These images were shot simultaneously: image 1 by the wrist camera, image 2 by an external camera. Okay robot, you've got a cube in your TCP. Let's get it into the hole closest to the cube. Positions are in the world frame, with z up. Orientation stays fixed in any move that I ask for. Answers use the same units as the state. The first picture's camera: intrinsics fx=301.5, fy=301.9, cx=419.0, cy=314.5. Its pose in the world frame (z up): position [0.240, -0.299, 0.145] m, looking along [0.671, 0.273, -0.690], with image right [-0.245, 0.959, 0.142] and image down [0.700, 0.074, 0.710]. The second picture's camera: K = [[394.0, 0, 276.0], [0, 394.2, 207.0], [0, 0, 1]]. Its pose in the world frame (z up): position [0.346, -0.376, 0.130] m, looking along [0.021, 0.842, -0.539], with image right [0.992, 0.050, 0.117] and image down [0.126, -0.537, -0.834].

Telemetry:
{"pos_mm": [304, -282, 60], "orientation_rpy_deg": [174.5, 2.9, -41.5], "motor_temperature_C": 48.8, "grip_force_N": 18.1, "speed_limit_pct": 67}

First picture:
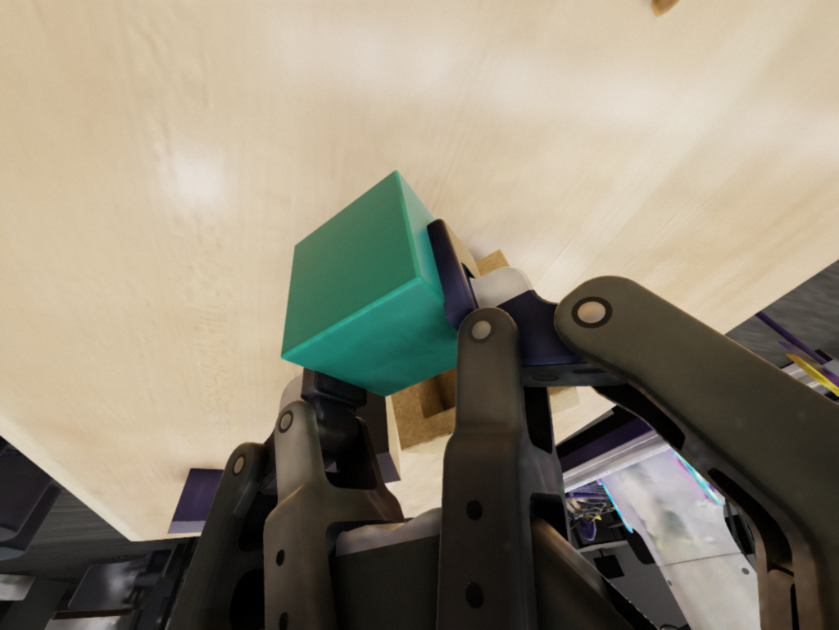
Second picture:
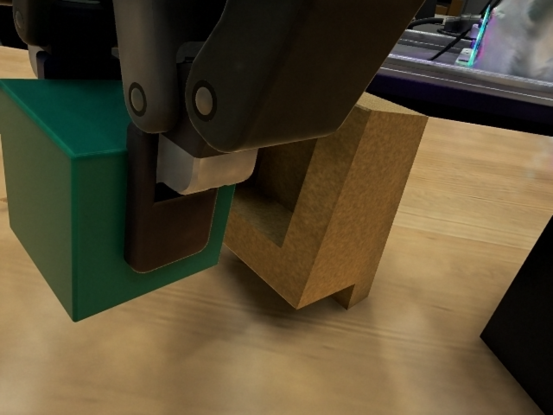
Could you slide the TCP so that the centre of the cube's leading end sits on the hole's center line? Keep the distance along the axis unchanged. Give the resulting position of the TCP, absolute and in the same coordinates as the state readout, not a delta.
[304, -282, 62]
